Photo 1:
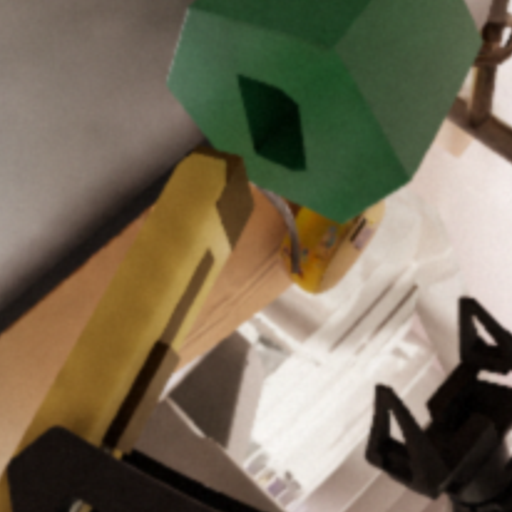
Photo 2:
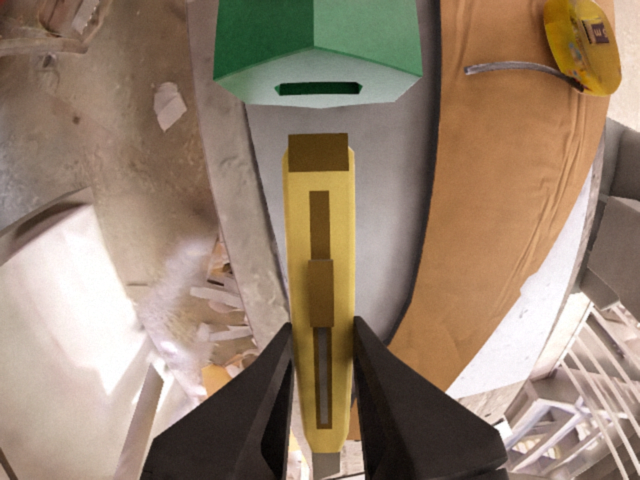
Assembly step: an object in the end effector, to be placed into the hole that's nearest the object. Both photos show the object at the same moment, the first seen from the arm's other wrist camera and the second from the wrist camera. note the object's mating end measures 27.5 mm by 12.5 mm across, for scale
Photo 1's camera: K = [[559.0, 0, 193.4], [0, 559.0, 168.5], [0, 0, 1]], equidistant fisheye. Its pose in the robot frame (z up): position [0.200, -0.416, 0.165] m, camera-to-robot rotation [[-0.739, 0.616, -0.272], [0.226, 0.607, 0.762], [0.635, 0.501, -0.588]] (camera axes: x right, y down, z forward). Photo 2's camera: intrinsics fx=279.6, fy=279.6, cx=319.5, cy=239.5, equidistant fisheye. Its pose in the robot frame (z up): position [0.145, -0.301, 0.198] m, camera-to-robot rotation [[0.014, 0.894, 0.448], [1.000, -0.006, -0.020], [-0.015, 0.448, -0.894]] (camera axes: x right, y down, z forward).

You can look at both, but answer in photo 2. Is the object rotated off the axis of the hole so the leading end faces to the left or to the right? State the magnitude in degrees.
1° left
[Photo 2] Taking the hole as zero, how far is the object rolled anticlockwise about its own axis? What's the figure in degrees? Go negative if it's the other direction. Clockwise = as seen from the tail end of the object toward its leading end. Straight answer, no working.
-1
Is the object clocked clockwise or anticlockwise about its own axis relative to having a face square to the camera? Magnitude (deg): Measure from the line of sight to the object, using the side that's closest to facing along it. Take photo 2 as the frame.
0°
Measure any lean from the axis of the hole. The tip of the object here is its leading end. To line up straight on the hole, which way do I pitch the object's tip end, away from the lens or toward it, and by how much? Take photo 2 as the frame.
Toward the lens, 11°
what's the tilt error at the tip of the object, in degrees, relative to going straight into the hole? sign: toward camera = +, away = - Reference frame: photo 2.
-11°
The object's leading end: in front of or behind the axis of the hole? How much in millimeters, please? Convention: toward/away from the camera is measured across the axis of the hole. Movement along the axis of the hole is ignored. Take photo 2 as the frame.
2 mm behind
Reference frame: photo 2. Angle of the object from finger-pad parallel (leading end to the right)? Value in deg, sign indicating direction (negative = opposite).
0
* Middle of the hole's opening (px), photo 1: (274, 127)
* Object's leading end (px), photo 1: (227, 176)
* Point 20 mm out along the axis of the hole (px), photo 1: (232, 180)
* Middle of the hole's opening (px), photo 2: (318, 88)
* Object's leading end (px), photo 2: (318, 138)
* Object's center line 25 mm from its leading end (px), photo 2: (319, 201)
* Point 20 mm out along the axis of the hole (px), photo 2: (319, 137)
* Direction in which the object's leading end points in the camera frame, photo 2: [-0.02, -1.00, -0.08]
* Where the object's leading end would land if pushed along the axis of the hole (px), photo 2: (317, 89)
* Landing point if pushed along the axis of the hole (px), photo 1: (269, 124)
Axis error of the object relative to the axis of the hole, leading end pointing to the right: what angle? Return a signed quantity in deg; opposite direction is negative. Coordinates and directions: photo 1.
-9
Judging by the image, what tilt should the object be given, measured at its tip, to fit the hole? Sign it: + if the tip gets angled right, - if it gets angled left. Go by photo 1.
9°
